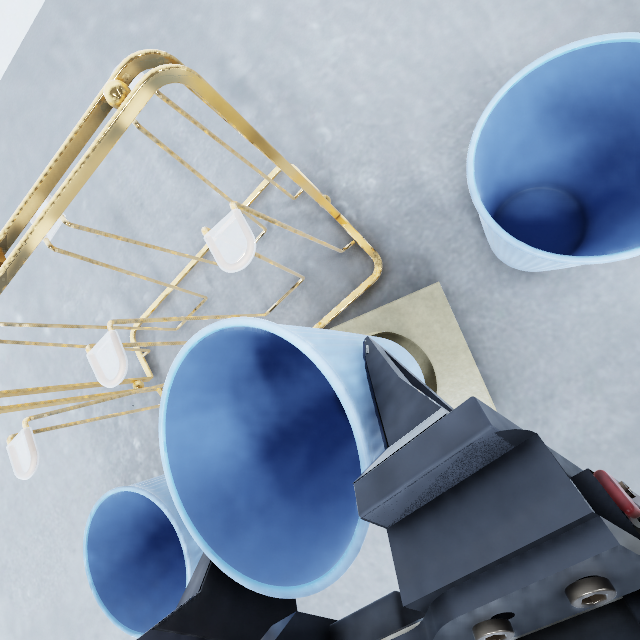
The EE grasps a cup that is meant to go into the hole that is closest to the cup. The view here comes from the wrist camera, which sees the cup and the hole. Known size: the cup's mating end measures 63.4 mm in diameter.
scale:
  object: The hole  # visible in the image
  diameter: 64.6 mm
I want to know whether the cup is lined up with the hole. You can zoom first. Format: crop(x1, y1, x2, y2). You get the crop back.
crop(160, 230, 470, 540)
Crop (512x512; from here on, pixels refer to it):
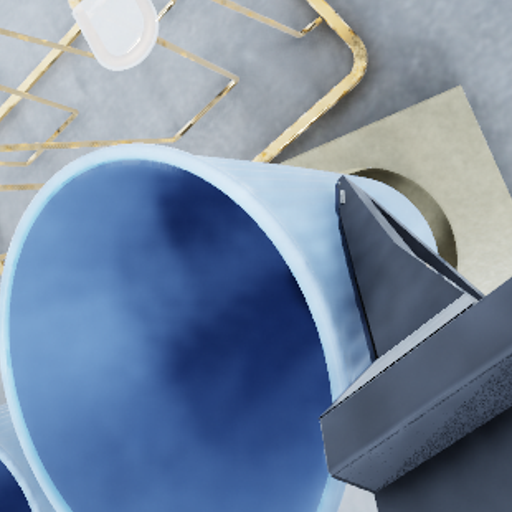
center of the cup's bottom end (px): (356, 259)
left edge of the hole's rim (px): (285, 249)
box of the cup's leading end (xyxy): [285, 176, 440, 342]
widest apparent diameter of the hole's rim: 178 px
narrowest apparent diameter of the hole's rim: 167 px
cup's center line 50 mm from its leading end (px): (285, 295)
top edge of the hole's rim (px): (366, 167)
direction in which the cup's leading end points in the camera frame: [0.52, -0.03, 0.86]
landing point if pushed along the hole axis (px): (369, 251)
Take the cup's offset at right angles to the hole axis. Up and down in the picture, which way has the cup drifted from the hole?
Up
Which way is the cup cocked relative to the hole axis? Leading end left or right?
right
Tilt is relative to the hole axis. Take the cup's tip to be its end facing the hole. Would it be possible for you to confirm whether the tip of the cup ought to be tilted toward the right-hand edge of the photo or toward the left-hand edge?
It ought to be tilted toward the left-hand edge.
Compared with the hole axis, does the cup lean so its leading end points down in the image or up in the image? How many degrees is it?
up, 4 deg
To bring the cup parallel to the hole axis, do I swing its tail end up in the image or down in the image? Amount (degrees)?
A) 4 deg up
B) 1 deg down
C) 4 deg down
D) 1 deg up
A
